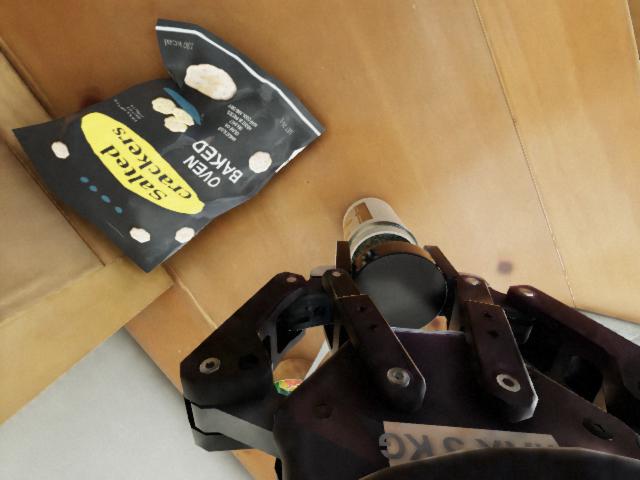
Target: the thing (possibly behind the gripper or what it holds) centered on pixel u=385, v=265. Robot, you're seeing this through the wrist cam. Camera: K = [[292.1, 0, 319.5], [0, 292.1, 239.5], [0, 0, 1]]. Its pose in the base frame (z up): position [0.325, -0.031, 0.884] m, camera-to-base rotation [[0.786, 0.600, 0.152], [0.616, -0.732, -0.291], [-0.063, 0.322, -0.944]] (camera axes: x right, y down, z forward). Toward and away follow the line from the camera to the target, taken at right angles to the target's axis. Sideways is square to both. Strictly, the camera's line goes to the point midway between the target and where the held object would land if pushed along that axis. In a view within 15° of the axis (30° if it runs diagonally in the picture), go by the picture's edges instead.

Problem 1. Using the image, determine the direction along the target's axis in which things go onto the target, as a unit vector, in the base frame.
[0.00, 0.00, -1.00]
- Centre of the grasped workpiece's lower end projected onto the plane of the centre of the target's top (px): (386, 266)
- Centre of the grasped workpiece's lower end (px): (391, 282)
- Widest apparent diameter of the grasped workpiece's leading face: 93 px
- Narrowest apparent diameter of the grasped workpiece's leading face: 78 px
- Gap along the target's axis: 19 mm
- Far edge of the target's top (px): (396, 296)
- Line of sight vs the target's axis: 25°
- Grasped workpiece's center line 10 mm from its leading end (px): (396, 294)
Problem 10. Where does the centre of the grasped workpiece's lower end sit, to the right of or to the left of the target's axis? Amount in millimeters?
0 mm
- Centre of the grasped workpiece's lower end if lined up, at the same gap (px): (390, 281)
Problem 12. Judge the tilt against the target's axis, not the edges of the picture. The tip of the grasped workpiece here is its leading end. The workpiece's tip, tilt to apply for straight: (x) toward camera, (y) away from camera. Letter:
y
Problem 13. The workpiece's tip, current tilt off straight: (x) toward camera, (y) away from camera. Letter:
x
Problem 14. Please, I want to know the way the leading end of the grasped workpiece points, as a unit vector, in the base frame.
[-0.06, 0.04, -1.00]
